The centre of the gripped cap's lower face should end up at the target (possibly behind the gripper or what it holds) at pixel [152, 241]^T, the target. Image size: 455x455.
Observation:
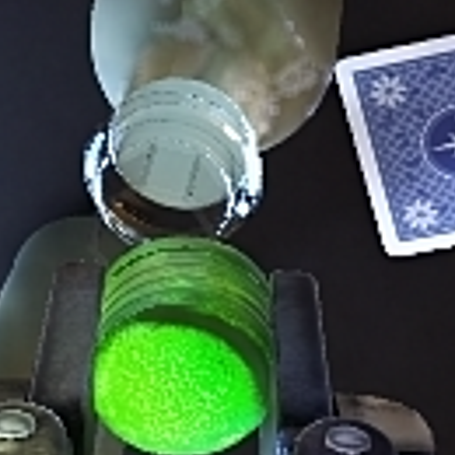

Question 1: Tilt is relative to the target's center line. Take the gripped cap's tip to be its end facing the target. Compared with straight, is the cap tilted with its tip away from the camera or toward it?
It's tilted with its tip away from the camera.

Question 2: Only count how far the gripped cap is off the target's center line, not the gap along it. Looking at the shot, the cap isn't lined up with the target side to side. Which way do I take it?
Left

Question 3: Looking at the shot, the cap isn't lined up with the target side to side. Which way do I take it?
Left

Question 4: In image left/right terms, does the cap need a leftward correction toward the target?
Yes

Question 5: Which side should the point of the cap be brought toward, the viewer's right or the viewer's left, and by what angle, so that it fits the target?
The viewer's right, 6°

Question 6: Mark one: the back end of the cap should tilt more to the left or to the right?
left

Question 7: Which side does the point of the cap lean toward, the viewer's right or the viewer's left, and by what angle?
The viewer's left, 6°
